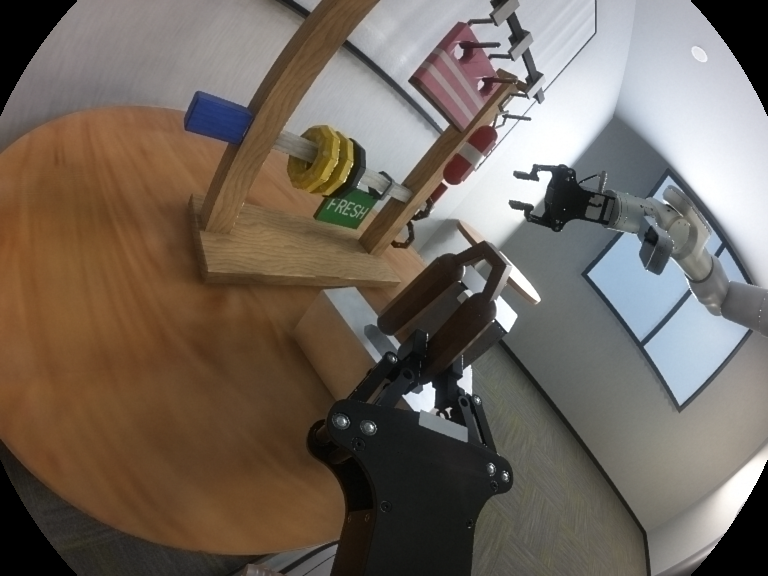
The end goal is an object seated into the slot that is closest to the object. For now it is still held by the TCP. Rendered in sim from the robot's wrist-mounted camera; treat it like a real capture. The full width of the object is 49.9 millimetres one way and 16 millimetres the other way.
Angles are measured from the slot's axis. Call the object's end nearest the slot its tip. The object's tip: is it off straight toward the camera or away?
Away, by 5°.
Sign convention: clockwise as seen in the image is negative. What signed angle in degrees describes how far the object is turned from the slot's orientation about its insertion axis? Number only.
-9
